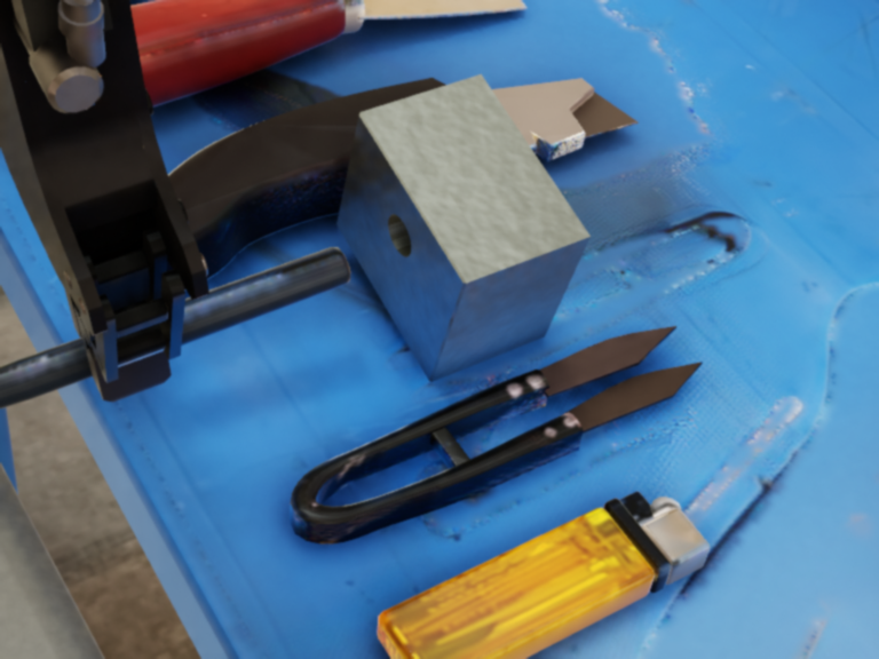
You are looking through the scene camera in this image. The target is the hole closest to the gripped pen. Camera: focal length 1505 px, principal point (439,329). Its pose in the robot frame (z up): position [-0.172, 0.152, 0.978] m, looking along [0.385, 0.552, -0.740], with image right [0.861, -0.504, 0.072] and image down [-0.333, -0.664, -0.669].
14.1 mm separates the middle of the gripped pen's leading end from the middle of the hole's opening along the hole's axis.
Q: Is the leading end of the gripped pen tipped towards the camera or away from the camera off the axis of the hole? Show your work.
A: If it were straight, the gripped pen would be seen about 70° from end-on
It's seen about 77° from end-on
Its back end leans 77 - 70 = 7° away from the camera, so its leading end points towards the camera
Final answer: towards
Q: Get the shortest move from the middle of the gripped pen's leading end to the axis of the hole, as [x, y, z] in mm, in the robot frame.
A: [0.0, -3.3, 7.1]
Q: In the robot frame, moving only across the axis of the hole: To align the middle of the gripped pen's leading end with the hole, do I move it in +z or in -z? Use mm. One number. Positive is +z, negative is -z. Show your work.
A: Move down in the image ≈ -2.1 mm, along [0.00, -0.76, -0.65]
Move away from the camera ≈ -7.5 mm, along [0.00, 0.65, -0.76]
z: -2.1 × -0.65 + -7.5 × -0.76 = 7.1 mm
Final answer: +7.1
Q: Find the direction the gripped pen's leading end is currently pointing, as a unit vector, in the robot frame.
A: [0.99, -0.08, 0.10]
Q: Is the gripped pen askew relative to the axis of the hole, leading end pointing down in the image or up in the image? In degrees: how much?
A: 0°
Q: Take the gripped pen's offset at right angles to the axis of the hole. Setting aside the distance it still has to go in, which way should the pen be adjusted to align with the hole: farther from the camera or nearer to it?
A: Nearer
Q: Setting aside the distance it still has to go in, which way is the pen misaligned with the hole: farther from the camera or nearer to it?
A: Farther
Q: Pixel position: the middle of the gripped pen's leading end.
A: (345,263)
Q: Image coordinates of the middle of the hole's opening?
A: (399,236)
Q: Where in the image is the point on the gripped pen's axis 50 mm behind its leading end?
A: (164,328)
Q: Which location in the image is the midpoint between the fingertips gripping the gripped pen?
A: (125,365)
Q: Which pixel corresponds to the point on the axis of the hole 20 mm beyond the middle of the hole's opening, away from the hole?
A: (331,260)
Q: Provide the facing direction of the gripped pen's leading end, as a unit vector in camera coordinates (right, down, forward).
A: [0.90, -0.34, 0.26]
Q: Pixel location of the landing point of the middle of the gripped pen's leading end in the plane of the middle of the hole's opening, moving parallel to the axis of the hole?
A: (392,247)
